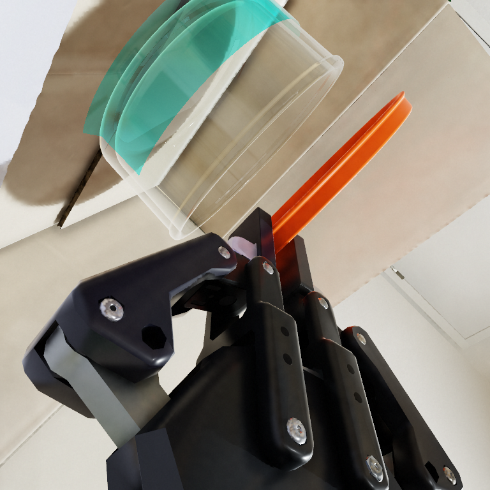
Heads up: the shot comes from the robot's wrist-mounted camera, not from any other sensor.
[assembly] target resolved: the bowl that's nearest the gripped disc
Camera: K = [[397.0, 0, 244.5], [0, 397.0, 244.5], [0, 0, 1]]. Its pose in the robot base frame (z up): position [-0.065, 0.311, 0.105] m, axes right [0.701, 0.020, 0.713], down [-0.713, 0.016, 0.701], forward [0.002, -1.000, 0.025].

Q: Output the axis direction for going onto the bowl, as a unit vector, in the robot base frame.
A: [0.00, 0.00, -1.00]
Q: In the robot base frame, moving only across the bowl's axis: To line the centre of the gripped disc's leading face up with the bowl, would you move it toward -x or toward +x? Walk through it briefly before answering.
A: Move toward the bottom of the picture ≈ -1.9 mm, along [-0.98, -0.17, 0.00]
Move further from the camera ≈ 19.8 mm, along [0.17, -0.98, 0.00]
x: -1.9 × -0.98 + 19.8 × 0.17 = 5.2 mm
Final answer: +x
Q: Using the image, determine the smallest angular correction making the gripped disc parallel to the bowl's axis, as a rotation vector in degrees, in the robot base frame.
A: [0, 0, 0]
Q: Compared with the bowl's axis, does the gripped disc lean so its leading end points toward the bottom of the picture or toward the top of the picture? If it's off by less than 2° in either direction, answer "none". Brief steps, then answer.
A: Leading end at (293, 198)
10 mm back along its center line: (305, 209)
If it were straight, that would be at (305, 209)
The difference has a component of 0.0 px toward the bottom of the picture
At about 1.7 px/mm, that's 0.0 / 1.7 = 0.0 mm
Its back end leans asin(0.0 / 10) = 0° that way
Final answer: none
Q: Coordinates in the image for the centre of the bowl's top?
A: (258, 158)
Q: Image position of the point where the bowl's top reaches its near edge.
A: (247, 147)
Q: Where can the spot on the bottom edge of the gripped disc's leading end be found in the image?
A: (202, 289)
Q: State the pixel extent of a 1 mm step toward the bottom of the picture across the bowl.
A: 1.6
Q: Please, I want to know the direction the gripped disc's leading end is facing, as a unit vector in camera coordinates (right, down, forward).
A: [-0.71, -0.70, -0.02]
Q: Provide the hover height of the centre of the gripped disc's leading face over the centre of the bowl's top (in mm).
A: 33.1 mm
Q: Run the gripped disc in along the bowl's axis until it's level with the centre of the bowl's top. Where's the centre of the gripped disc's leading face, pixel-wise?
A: (254, 158)
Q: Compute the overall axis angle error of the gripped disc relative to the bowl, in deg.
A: 0°
